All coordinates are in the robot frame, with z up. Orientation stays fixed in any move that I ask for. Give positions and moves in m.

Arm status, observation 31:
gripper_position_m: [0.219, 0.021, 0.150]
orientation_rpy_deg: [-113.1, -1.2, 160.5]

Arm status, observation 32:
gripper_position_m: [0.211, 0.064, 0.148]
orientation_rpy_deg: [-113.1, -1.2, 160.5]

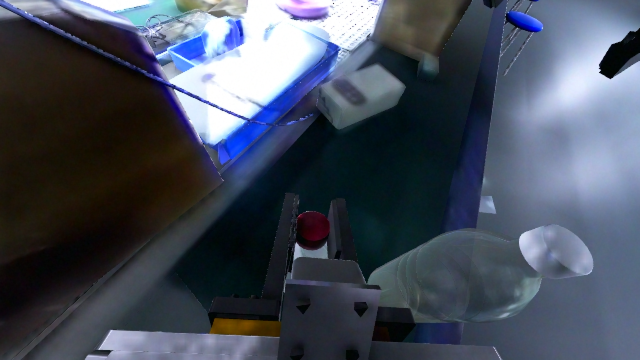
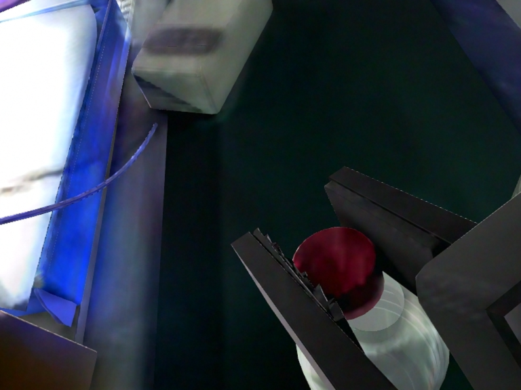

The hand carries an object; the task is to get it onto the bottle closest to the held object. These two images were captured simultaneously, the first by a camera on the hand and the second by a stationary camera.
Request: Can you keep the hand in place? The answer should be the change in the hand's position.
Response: [0.000, 0.000, 0.000]
